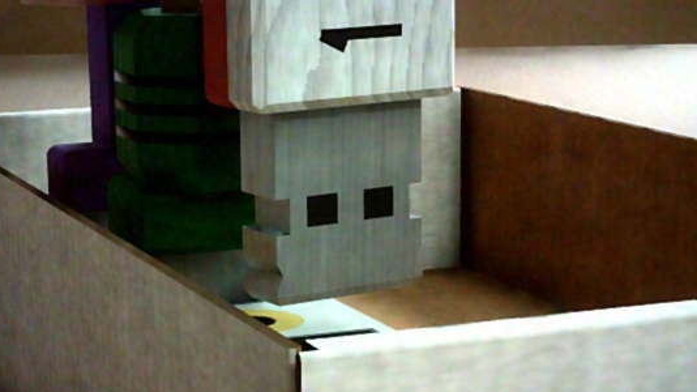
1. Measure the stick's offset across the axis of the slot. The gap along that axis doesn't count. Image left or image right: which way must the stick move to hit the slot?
Image left
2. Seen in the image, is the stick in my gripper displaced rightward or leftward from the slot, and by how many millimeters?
Rightward, 8 mm
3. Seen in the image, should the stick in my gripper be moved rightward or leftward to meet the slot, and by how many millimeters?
Leftward, 8 mm
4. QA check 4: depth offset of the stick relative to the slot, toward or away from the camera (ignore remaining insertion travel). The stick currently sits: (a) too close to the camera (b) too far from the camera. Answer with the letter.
a
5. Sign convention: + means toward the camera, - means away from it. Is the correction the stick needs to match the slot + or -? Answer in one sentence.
The correction is -.
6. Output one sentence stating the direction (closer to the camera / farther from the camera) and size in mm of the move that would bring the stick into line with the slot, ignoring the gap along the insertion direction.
Move it 2 mm farther from the camera.
